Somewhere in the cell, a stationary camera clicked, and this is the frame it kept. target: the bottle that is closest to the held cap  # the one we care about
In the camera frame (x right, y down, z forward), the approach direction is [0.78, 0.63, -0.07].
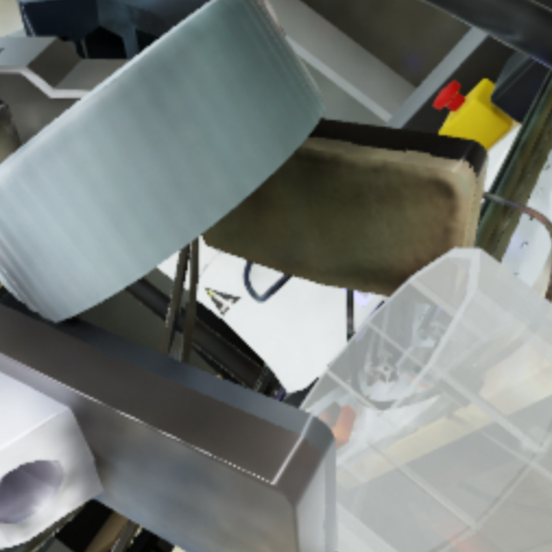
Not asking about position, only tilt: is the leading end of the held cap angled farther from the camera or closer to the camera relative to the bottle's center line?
farther
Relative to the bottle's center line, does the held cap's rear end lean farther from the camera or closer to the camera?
closer
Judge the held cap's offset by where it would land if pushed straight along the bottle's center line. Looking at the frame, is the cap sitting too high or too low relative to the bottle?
Too high
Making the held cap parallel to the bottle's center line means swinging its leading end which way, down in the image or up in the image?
up
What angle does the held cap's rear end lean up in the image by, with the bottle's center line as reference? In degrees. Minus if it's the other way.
13.7
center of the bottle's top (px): (366, 368)
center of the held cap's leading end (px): (175, 207)
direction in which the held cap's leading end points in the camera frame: [0.60, 0.77, 0.22]
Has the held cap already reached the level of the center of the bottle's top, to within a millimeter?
no
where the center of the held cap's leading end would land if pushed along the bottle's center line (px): (369, 363)
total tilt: 21.6°
